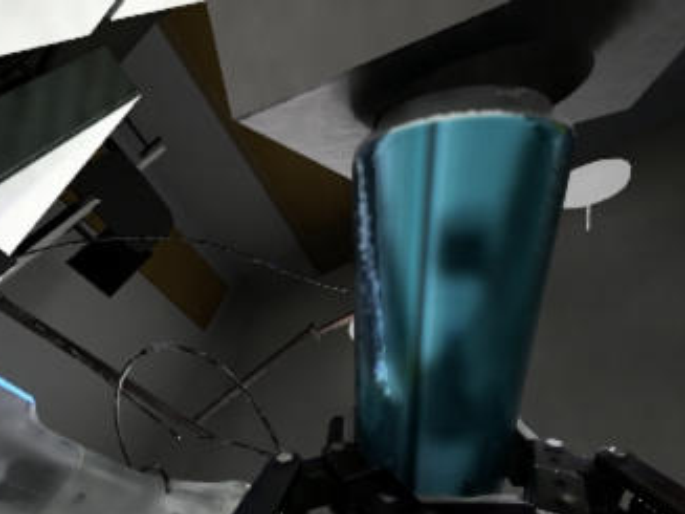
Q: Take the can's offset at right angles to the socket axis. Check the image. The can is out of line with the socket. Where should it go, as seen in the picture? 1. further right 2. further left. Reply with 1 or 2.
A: 1
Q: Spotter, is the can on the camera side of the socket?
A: Yes
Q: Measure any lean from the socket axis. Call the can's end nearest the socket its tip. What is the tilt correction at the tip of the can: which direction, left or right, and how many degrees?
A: Left, 8°
